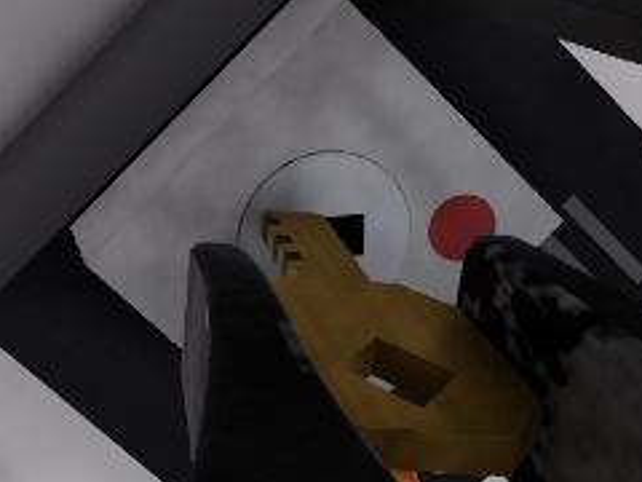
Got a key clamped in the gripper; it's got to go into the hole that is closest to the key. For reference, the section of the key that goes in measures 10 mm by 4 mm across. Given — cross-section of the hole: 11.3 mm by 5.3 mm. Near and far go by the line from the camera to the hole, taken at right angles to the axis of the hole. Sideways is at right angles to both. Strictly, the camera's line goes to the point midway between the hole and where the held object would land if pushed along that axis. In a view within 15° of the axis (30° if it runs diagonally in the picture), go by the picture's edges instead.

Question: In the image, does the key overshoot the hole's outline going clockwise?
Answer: Yes.

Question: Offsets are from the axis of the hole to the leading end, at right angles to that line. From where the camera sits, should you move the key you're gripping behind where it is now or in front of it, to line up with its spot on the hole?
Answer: Behind

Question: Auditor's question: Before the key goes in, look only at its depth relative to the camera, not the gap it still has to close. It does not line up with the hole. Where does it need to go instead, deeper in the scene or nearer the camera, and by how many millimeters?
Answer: Deeper in the scene, 9 mm

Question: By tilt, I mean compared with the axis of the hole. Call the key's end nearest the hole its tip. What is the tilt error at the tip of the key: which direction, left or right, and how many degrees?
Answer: Right, 6°

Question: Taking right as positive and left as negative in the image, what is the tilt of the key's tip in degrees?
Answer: 6°

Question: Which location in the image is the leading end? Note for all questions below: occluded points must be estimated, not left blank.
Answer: (285, 216)

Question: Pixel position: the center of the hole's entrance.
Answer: (325, 237)

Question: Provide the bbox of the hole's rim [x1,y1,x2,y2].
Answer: [289, 217, 360, 257]

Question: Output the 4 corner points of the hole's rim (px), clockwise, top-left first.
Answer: (290, 223), (360, 217), (359, 251), (289, 257)

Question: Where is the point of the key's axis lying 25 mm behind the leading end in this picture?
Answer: (338, 299)

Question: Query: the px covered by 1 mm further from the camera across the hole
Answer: 5.5

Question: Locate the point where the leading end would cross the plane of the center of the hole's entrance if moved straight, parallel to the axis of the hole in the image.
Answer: (281, 212)
